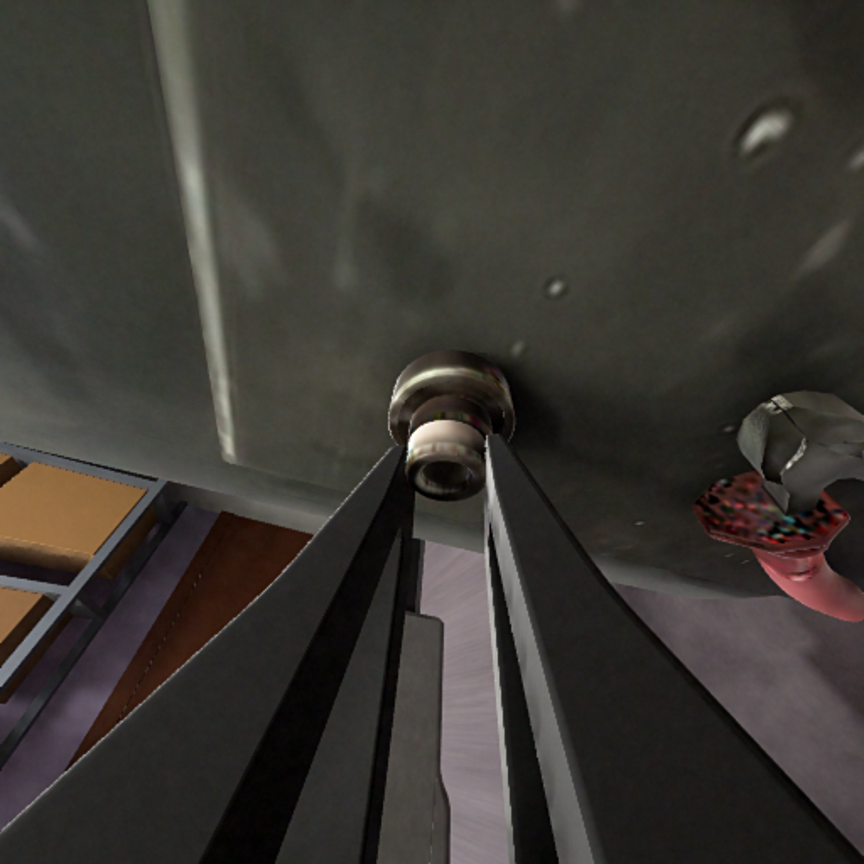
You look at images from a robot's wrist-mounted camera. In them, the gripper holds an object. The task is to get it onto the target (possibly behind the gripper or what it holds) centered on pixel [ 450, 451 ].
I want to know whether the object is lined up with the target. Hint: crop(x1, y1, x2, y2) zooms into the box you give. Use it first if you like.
crop(330, 340, 520, 530)
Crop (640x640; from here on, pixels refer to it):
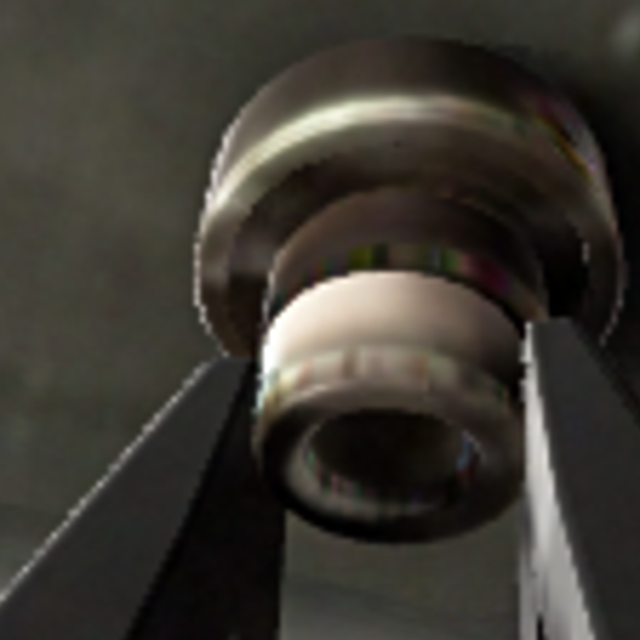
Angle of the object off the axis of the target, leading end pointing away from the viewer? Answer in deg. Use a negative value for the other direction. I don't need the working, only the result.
0
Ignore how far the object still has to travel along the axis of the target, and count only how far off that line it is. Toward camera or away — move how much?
3.0 mm away from the camera.
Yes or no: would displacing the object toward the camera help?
No
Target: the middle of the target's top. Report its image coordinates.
(404, 378)
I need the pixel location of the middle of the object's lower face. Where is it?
(396, 357)
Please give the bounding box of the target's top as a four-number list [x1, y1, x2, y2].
[258, 271, 554, 465]
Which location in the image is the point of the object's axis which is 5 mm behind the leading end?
(392, 419)
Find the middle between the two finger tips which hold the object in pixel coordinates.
(395, 406)
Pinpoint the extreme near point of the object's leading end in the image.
(398, 261)
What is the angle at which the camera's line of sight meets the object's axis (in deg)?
47
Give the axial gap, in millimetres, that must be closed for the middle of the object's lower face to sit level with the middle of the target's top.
0.9 mm
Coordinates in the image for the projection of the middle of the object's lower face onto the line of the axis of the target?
(403, 388)
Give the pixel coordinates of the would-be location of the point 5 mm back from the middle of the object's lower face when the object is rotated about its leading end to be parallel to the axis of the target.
(394, 420)
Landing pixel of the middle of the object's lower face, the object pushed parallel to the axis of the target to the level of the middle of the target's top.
(396, 346)
